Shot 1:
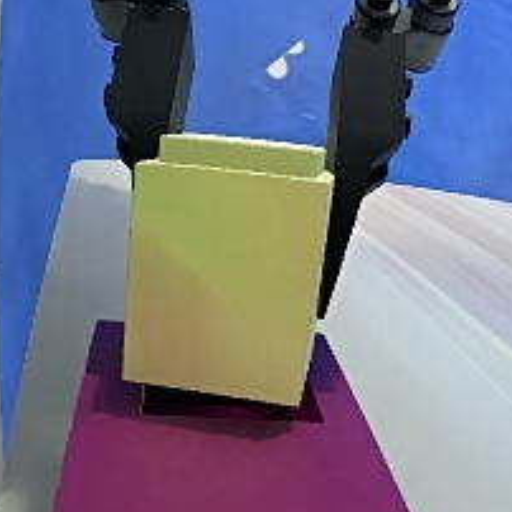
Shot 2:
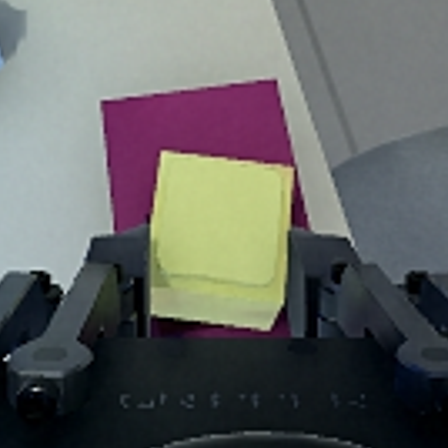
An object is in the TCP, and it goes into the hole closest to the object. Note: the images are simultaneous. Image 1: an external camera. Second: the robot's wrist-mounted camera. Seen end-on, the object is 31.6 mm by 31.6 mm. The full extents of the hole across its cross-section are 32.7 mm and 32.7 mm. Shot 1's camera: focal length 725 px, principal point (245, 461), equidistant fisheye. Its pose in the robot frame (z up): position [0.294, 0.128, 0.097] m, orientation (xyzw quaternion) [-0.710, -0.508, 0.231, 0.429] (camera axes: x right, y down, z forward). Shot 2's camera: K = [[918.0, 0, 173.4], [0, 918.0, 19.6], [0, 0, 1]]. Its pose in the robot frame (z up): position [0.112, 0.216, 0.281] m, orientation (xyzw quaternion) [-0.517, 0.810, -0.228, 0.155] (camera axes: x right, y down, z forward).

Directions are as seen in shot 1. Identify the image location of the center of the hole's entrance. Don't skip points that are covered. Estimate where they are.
(227, 377)

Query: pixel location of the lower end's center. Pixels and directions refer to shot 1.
(225, 364)

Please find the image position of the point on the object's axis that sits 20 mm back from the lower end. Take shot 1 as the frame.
(235, 263)

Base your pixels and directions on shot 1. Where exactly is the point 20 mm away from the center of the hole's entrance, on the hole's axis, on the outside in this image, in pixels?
(238, 280)

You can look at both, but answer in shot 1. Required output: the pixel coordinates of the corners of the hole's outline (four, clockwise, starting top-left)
(145, 341), (296, 349), (324, 423), (141, 414)

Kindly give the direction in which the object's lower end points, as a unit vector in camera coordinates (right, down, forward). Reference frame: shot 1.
[-0.10, 0.89, 0.45]

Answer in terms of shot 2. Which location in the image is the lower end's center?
(215, 261)

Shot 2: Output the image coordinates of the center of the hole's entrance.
(212, 265)

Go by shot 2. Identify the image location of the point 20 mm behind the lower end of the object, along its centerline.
(217, 243)

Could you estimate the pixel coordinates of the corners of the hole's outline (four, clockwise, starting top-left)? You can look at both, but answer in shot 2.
(144, 215), (260, 199), (284, 318), (159, 336)

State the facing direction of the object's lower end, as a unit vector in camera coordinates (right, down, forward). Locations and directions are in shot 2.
[0.01, 0.46, 0.89]

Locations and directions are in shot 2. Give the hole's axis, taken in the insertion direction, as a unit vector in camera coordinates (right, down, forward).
[0.01, 0.53, 0.85]

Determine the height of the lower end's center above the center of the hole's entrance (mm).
2.8

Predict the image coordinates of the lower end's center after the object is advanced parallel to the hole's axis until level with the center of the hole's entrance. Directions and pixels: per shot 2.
(214, 264)

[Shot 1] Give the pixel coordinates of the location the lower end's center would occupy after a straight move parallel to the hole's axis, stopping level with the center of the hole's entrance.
(223, 377)

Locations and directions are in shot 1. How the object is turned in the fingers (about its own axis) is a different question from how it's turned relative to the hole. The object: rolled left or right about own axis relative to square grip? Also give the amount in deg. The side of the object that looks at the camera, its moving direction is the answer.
7° left

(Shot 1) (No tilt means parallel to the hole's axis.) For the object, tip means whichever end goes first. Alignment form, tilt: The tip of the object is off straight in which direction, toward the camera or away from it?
The tip is off straight by 5° toward the camera.

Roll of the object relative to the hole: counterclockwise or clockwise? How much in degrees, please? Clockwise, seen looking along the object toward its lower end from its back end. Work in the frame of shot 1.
15° clockwise

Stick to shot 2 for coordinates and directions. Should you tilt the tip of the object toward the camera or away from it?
toward

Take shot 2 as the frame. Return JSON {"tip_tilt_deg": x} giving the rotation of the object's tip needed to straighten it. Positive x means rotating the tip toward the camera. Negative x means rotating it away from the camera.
{"tip_tilt_deg": 5}
